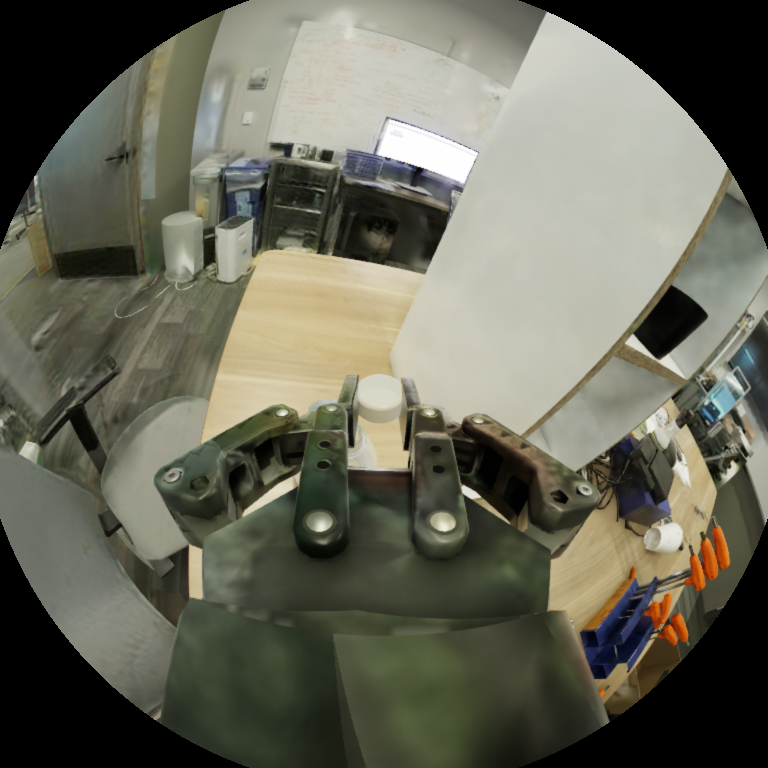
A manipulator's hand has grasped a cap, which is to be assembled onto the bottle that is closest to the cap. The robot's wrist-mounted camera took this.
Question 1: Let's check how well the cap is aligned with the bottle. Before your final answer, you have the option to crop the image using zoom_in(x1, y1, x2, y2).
zoom_in(320, 370, 430, 480)
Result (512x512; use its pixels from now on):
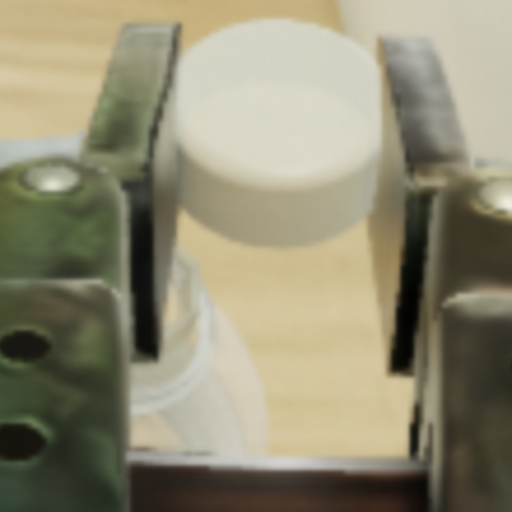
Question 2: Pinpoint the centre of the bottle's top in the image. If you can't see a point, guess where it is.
(134, 278)
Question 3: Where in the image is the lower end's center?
(276, 161)
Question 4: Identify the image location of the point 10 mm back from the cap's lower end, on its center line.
(279, 100)
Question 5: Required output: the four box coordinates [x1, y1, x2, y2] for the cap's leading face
[164, 82, 386, 249]
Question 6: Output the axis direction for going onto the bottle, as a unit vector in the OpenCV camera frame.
[-0.30, 0.63, 0.72]
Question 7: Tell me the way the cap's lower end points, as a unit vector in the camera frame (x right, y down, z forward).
[-0.05, 0.71, 0.70]
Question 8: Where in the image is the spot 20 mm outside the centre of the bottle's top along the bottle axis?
(166, 197)
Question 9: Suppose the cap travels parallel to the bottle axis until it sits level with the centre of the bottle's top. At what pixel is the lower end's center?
(200, 312)
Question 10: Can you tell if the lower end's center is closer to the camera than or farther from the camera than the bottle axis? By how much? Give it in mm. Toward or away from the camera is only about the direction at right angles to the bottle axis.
0.5 mm closer
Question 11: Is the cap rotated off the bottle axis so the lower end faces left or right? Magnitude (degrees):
15 degrees right
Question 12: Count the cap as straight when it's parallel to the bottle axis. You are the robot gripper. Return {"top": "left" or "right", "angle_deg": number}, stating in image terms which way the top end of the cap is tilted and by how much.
{"top": "left", "angle_deg": 15}
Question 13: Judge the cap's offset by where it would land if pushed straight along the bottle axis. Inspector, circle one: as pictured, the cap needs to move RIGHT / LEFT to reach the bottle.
Left
